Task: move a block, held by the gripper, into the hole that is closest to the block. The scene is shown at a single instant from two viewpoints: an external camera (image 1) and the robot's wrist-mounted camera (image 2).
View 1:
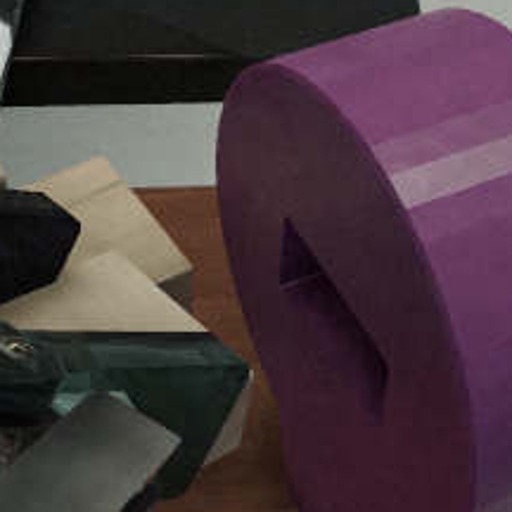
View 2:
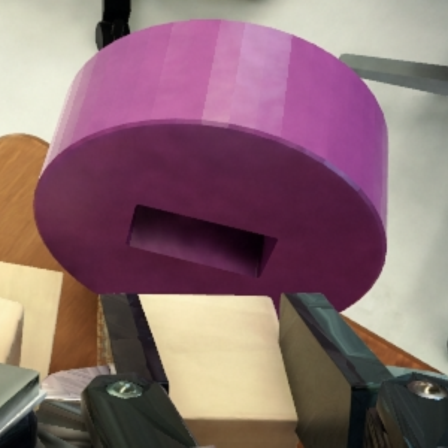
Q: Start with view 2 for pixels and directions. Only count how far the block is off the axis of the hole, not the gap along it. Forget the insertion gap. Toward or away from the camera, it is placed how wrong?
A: Too much toward the camera
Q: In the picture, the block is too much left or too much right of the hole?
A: Too much right
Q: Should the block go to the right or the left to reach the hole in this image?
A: The left
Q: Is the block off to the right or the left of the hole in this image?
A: The right
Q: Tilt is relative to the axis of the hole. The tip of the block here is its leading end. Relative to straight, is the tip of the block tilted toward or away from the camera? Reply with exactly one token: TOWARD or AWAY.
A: AWAY
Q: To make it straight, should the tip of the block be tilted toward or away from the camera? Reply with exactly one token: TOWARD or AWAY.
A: TOWARD
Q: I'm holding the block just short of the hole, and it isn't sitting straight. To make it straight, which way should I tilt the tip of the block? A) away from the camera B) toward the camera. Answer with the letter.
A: B
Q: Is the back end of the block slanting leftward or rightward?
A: It slants rightward.
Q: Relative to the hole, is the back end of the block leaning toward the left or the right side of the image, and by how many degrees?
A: Toward the right side, 15 degrees
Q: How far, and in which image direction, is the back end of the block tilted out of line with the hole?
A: 15° to the right
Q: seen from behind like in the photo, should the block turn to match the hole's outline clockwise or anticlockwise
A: clockwise
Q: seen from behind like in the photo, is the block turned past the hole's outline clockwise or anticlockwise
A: anticlockwise
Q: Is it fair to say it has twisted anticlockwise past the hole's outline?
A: Yes
